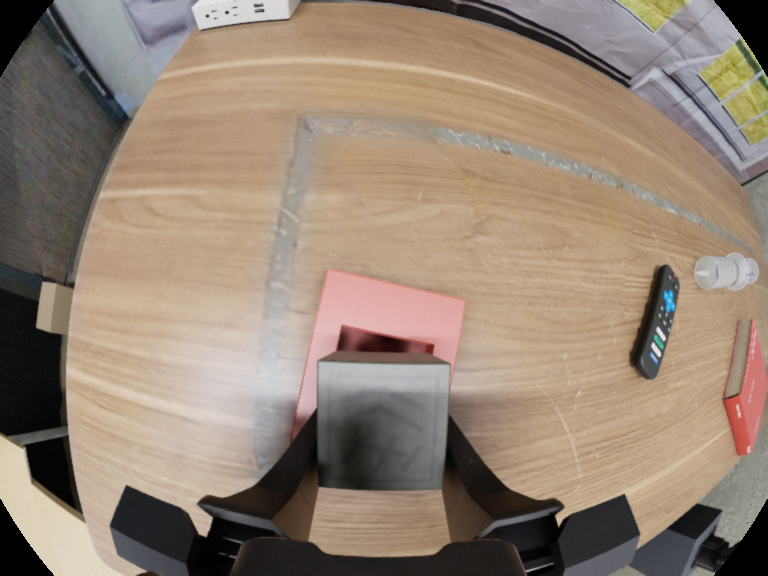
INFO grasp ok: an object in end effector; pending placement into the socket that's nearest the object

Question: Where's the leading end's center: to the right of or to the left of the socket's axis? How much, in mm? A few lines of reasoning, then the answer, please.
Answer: Leading end at (381, 401), socket at (378, 385)
Gap along the axis ≈ 8.4 mm
Pushed straight in, it lands at (379, 398)
Its miss has a component of 1.2 px right
Scale that way ≈ 1.71 px/mm
Offset = 1.2 / 1.71 = 0.7 mm
Answer: Right, 0.7 mm
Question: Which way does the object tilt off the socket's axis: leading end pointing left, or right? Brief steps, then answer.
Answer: Leading end at (381, 401)
50 mm back along its center line: (382, 430)
If it were straight, that would be at (394, 421)
The difference has a component of 12.4 px left
At about 2.51 px/mm, that's 12.4 / 2.51 = 4.9 mm
Its back end leans asin(4.9 / 50) = 6° that way, so its leading end points right
Answer: Right
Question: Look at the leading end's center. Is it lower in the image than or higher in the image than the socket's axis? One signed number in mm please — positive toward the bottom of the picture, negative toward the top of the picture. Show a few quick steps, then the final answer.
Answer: Leading end at (381, 401), socket at (378, 385)
Gap along the axis ≈ 8.4 mm
Pushed straight in, it lands at (379, 398)
Its miss has a component of 13.8 px toward the bottom of the picture
Scale that way ≈ 1.67 px/mm
Offset = 13.8 / 1.67 = 8.3 mm
Answer: 8.3
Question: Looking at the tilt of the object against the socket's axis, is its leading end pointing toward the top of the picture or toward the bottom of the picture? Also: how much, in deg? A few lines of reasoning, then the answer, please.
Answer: Leading end at (381, 401)
50 mm back along its center line: (382, 430)
If it were straight, that would be at (394, 421)
The difference has a component of 8.5 px toward the bottom of the picture
At about 2.37 px/mm, that's 8.5 / 2.37 = 3.6 mm
Its back end leans asin(3.6 / 50) = 4° that way, so its leading end points toward the top of the picture
Answer: Up, 4 deg
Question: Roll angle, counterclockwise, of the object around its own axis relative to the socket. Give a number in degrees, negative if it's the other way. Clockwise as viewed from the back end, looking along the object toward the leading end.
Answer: 10
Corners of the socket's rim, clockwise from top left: (341, 324), (434, 344), (414, 440), (320, 424)
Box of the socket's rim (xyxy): [320, 324, 434, 440]
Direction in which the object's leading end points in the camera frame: [-0.02, 0.14, 0.99]
